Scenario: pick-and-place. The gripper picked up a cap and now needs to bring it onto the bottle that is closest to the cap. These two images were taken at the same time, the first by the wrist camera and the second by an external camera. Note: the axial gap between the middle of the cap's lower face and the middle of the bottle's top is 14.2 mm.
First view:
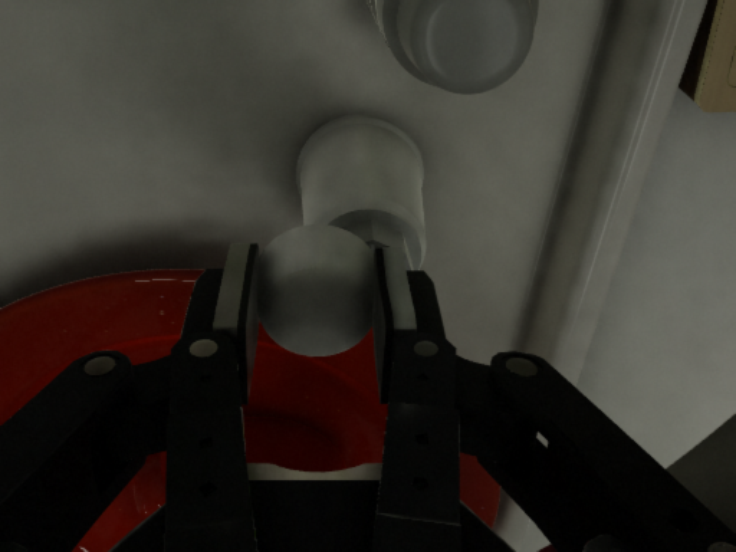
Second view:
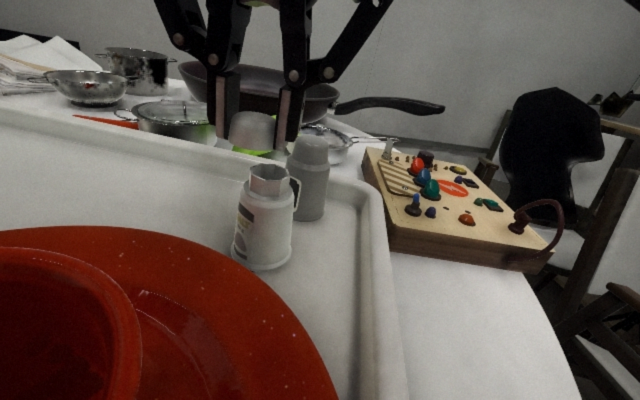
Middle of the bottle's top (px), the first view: [368, 280]
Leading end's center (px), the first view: [318, 279]
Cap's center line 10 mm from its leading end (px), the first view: [317, 301]
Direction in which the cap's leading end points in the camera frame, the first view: [-0.05, -0.54, 0.84]
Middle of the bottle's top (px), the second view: [270, 171]
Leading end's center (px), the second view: [254, 141]
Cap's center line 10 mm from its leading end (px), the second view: [255, 126]
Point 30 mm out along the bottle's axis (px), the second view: [275, 126]
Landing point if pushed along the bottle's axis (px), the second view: [252, 161]
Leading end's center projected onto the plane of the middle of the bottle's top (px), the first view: [318, 249]
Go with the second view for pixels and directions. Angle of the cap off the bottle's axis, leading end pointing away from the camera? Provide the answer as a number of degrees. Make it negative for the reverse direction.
-1
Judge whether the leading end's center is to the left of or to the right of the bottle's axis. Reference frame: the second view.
Left
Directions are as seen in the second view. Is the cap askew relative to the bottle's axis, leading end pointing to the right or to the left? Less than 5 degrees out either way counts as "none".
none
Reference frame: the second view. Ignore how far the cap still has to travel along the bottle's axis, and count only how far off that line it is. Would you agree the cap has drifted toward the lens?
No
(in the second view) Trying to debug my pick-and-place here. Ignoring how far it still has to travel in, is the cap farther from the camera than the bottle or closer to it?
Farther
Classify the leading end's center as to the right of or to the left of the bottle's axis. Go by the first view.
Left
